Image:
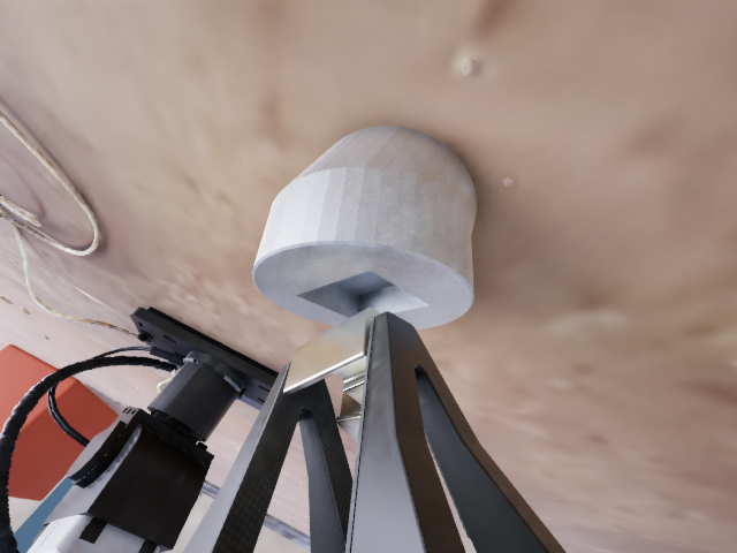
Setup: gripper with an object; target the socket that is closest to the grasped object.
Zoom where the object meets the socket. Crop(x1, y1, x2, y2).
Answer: crop(240, 200, 510, 470)
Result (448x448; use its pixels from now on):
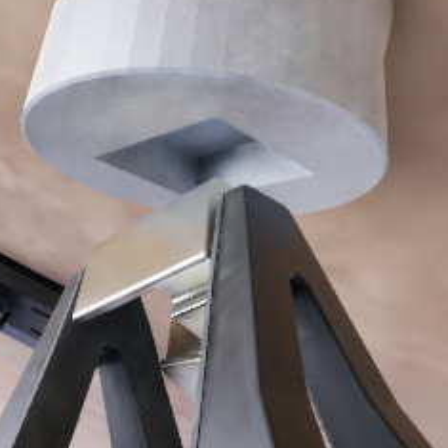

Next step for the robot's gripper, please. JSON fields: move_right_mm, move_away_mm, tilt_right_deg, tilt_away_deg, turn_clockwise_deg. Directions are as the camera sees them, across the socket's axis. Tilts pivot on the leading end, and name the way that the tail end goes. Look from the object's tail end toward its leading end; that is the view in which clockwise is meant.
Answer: {"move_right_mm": -0.2, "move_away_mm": 2.6, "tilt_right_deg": -1, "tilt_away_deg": 23, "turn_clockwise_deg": 0}
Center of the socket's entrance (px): (202, 166)
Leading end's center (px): (194, 239)
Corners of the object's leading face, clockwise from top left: (96, 239), (215, 171), (295, 239), (178, 292)
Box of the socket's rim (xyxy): [92, 116, 316, 199]
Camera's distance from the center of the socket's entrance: 11.3 cm
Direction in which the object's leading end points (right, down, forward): [0.05, -0.65, 0.76]
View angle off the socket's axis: 69°
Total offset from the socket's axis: 2.6 mm
